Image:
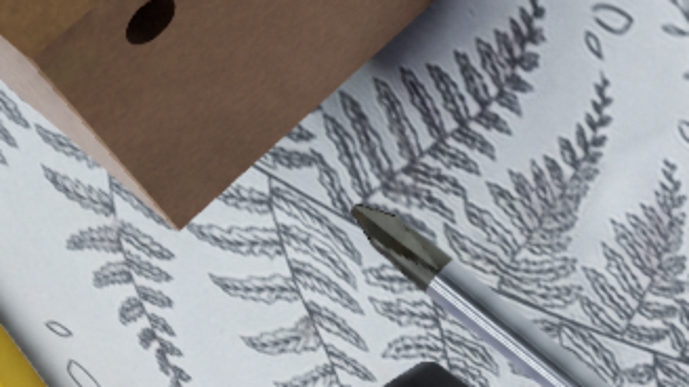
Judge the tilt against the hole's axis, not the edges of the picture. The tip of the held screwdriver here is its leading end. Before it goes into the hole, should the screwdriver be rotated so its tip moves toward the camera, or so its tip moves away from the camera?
It should be rotated so its tip moves away from the camera.
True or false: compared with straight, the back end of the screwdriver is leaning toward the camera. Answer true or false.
false
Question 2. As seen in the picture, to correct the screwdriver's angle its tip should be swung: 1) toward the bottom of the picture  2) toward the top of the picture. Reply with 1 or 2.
2
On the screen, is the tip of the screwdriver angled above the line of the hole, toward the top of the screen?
No
